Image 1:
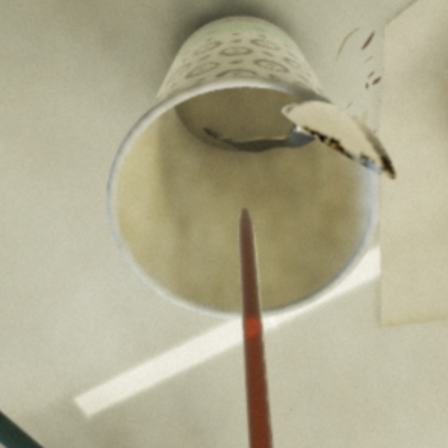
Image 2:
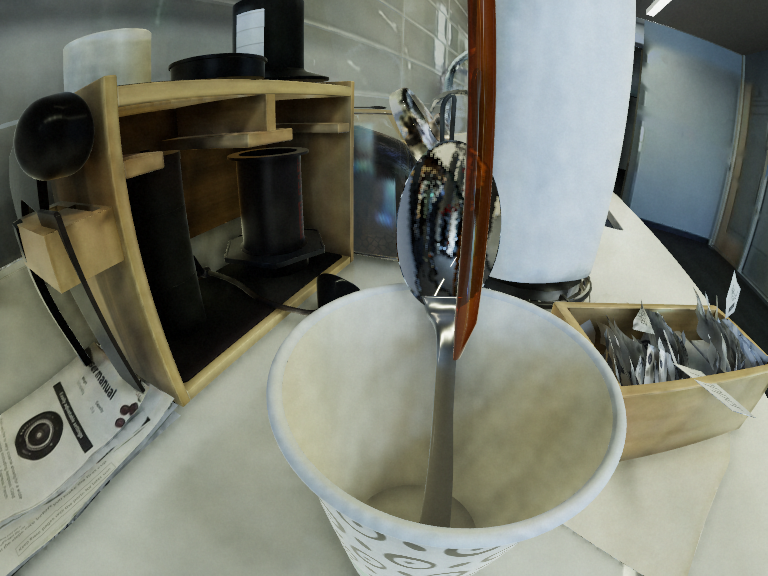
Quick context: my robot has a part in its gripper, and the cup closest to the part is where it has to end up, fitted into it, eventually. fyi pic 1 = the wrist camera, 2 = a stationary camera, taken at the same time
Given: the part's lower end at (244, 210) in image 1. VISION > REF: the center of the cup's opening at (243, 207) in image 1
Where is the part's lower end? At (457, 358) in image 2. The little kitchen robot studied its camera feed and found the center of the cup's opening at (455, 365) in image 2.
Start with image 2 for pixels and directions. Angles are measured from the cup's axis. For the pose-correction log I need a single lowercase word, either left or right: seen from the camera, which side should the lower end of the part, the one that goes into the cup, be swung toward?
left

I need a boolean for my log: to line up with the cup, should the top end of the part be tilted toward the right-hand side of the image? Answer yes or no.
yes

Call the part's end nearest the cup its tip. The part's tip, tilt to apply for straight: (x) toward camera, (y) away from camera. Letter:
y

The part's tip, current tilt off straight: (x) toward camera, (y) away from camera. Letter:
x
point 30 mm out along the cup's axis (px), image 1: (245, 256)
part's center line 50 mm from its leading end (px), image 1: (249, 287)
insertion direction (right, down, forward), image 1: [0.03, -0.46, 0.89]
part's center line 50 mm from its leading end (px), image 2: (475, 135)
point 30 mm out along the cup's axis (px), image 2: (476, 248)
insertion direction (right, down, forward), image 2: [-0.03, 0.88, 0.48]
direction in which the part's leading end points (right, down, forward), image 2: [0.00, 0.91, 0.42]
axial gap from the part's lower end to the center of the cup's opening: 2 mm
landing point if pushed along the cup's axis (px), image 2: (456, 364)
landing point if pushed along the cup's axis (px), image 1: (244, 207)

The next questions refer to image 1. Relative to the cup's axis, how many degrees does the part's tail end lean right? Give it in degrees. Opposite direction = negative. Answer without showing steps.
1
